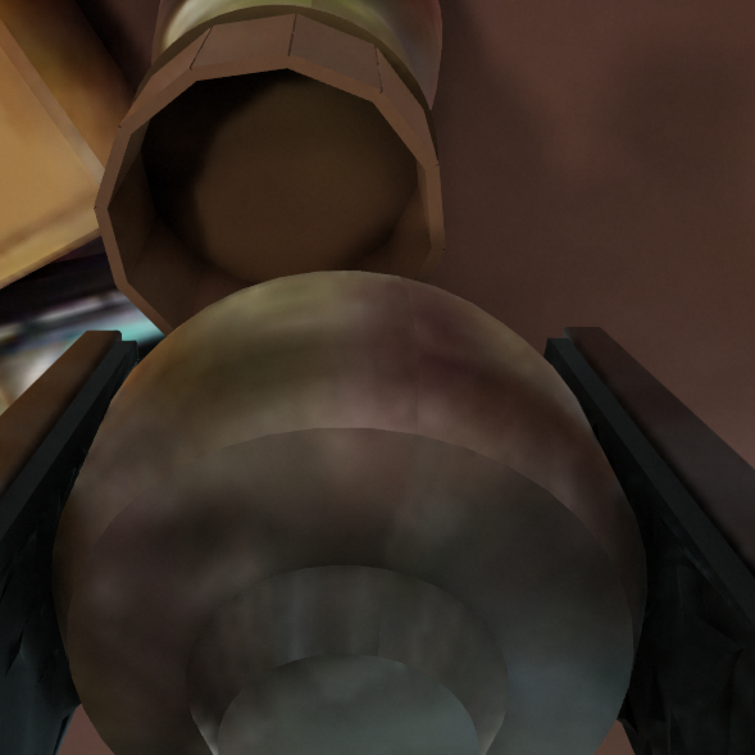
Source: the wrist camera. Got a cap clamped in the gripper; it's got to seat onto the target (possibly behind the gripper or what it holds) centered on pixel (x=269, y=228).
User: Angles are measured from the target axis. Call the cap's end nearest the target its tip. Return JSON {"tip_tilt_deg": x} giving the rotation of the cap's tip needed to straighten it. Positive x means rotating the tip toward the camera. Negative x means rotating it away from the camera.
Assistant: {"tip_tilt_deg": 6}
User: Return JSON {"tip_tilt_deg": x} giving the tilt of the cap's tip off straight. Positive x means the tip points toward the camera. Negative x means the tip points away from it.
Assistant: {"tip_tilt_deg": -6}
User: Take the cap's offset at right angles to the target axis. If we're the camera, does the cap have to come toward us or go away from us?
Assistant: toward us
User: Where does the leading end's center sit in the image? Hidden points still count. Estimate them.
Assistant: [340, 482]
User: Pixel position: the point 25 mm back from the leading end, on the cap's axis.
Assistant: [346, 734]
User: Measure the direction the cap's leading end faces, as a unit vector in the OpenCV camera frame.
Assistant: [0.05, -0.38, 0.92]
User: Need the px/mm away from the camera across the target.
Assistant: 8.6
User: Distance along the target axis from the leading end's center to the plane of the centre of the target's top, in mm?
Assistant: 23.2 mm
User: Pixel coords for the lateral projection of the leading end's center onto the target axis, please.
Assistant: [249, 353]
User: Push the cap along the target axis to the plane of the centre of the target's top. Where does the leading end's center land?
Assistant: [340, 337]
